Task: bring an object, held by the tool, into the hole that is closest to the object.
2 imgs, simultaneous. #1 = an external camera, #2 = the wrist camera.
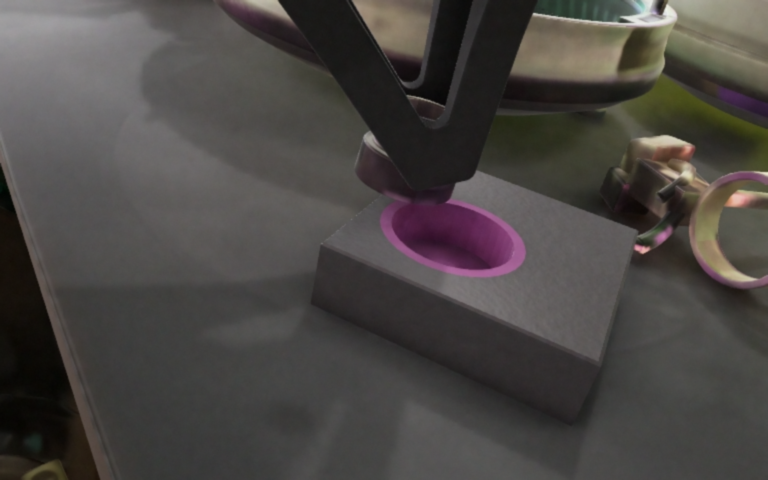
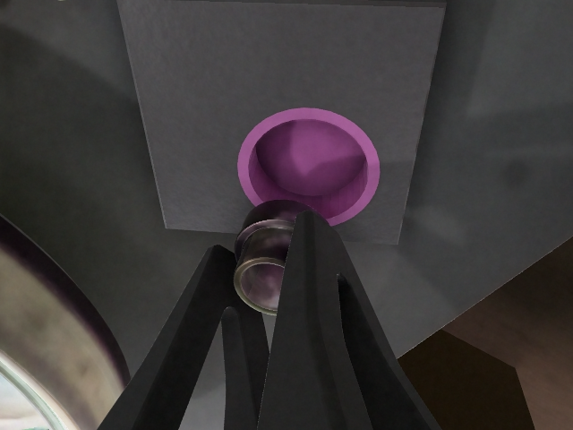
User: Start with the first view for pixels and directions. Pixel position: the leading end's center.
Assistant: (402, 182)
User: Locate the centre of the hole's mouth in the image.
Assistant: (453, 233)
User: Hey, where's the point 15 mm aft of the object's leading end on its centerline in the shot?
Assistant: (420, 125)
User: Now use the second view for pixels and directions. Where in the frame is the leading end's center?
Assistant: (288, 237)
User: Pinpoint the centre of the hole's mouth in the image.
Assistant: (307, 173)
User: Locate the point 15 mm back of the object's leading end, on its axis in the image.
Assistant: (275, 276)
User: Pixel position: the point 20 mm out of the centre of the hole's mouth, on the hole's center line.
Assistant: (300, 225)
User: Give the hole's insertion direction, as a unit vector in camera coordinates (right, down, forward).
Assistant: [0.11, -0.62, 0.78]
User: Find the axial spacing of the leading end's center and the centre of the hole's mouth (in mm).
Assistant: 5.4 mm
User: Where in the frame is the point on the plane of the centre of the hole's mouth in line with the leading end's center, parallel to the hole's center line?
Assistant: (290, 224)
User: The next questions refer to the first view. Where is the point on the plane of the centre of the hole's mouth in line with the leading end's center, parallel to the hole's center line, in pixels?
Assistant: (397, 201)
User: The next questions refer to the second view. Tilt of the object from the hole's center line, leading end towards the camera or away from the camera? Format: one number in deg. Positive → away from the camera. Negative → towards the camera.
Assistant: 2
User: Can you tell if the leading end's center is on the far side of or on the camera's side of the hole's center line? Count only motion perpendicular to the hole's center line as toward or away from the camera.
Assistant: Far side
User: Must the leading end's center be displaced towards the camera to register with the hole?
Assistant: Yes
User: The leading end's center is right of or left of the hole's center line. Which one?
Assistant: Left
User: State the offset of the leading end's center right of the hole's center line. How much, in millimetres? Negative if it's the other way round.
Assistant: -2.5
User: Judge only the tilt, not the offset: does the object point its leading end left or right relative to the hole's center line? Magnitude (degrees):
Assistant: Right, 6 deg
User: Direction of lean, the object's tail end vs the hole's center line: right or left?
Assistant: Left
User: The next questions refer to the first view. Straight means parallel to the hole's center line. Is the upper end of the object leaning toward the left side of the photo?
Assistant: No
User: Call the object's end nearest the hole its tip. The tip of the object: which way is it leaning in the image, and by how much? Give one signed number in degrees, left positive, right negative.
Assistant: 4°
